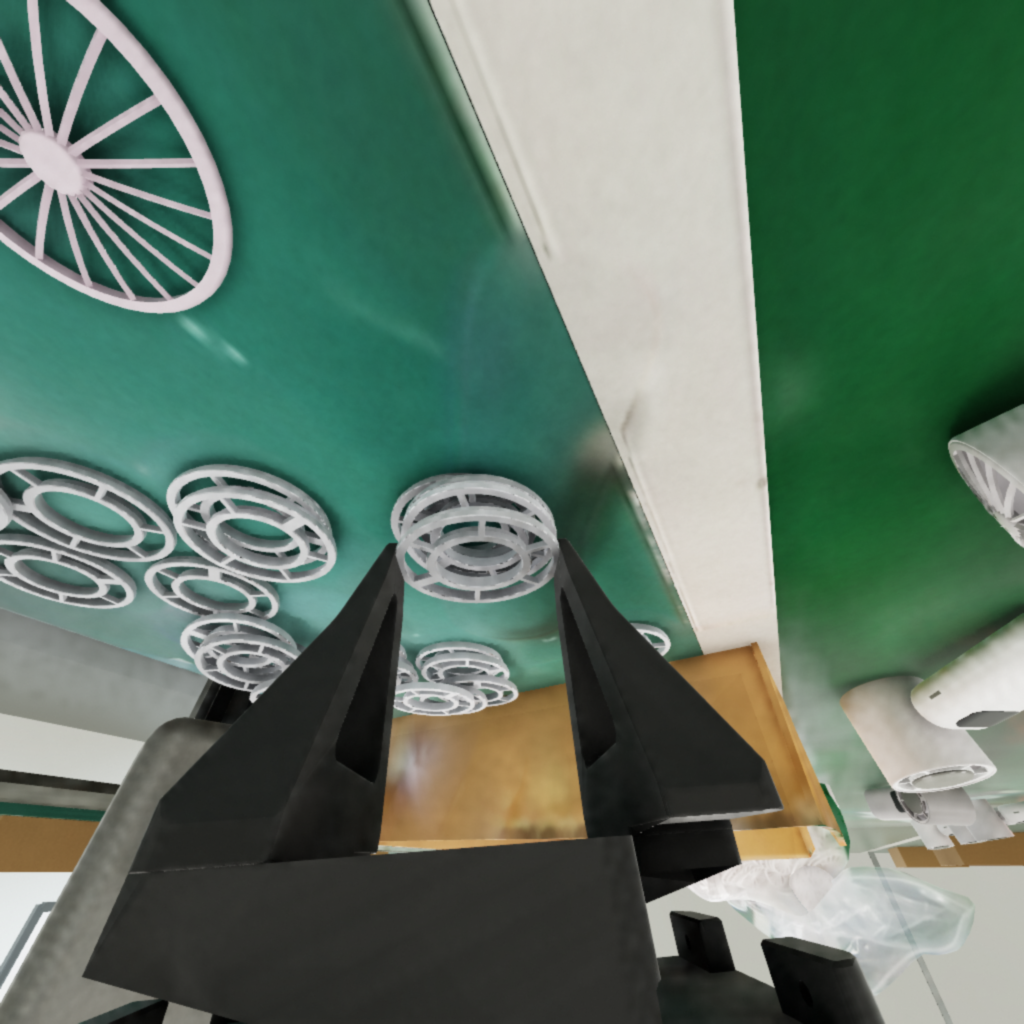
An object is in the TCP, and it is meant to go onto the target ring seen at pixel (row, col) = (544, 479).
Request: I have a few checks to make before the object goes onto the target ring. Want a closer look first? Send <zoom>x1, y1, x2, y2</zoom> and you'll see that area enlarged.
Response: <zoom>310, 420, 570, 680</zoom>
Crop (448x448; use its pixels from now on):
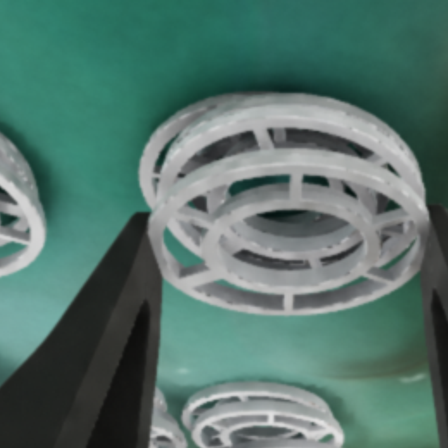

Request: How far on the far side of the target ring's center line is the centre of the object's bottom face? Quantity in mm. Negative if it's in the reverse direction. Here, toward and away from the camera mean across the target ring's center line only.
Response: -2.3

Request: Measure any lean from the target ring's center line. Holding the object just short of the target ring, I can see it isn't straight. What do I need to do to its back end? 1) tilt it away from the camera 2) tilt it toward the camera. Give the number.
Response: 2

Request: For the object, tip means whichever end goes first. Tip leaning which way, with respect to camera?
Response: Toward the camera.

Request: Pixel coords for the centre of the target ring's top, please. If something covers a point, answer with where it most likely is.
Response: (292, 214)

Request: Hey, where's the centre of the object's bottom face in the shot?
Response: (291, 232)

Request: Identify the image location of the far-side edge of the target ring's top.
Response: (287, 285)

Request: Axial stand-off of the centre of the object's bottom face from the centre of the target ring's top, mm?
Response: 6.0 mm

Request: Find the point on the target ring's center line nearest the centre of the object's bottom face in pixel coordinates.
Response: (290, 239)

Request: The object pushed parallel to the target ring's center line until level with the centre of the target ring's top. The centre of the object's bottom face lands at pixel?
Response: (293, 207)
